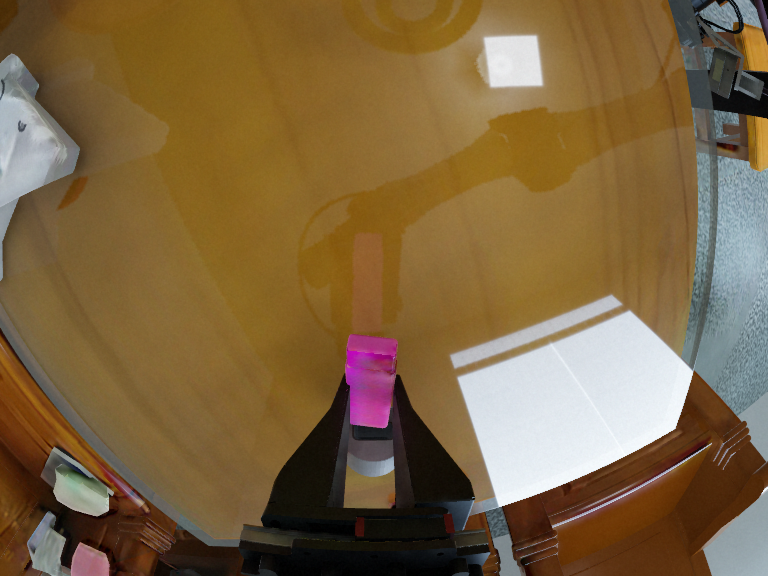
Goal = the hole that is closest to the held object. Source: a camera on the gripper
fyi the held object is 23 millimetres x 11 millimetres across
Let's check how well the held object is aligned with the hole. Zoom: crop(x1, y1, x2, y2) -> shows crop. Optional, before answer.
crop(300, 330, 470, 500)
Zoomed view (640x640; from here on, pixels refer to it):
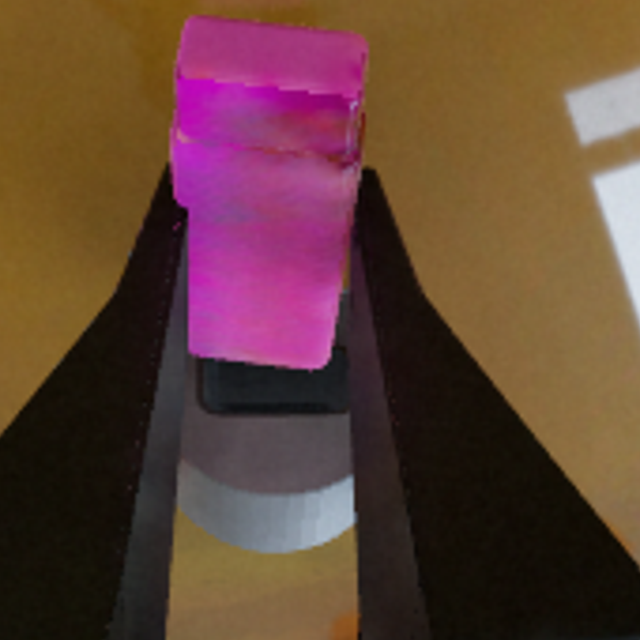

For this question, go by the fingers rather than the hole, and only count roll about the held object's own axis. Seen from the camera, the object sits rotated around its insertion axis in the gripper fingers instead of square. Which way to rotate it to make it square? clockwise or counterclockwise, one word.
counterclockwise

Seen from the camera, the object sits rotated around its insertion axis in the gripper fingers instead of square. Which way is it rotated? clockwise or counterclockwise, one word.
clockwise

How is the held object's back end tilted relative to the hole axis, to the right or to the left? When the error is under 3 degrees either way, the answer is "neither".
neither

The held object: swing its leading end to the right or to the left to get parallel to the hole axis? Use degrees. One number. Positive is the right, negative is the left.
0

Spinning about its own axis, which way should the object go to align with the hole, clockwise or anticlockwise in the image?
It should go anticlockwise.

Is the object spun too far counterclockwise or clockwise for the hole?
Clockwise

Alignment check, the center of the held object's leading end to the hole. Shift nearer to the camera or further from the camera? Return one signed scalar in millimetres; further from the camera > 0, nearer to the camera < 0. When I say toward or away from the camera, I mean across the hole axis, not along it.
-1.9

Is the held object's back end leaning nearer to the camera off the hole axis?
Yes
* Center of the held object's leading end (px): (258, 337)
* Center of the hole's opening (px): (277, 380)
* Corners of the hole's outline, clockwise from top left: (205, 348), (347, 347), (351, 411), (204, 412)
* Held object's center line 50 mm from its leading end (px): (266, 181)
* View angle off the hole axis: 24 degrees
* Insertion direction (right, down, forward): [-0.05, 0.73, 0.68]
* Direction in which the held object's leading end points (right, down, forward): [-0.06, 0.70, 0.71]
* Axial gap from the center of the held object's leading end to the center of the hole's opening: 12.0 mm
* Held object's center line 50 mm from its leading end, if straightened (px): (264, 167)
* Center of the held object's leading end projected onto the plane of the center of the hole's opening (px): (257, 368)
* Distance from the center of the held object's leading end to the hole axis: 3.9 mm
